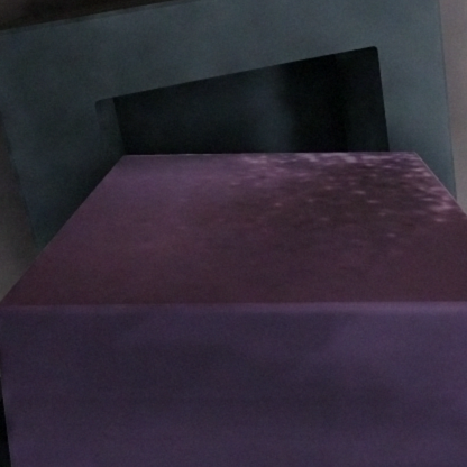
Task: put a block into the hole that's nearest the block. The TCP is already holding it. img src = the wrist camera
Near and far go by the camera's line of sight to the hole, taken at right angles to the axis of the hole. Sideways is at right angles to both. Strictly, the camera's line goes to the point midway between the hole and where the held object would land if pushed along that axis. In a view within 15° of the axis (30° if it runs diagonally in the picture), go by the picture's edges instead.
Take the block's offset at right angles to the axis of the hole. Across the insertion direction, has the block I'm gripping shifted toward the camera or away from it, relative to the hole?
It has shifted away from the camera.
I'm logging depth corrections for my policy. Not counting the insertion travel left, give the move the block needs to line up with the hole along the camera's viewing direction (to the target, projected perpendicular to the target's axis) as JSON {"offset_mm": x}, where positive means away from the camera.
{"offset_mm": -11}
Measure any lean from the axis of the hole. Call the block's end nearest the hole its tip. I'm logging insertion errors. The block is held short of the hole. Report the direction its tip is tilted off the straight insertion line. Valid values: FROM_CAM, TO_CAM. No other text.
FROM_CAM
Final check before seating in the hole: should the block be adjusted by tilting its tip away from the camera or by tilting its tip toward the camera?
It should be adjusted by tilting its tip 5° toward the camera.
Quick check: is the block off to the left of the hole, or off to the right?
It's off to the left.
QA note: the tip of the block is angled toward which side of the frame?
Right
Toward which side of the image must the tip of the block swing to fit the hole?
Left
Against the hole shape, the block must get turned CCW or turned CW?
CCW
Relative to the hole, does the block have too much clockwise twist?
Yes.
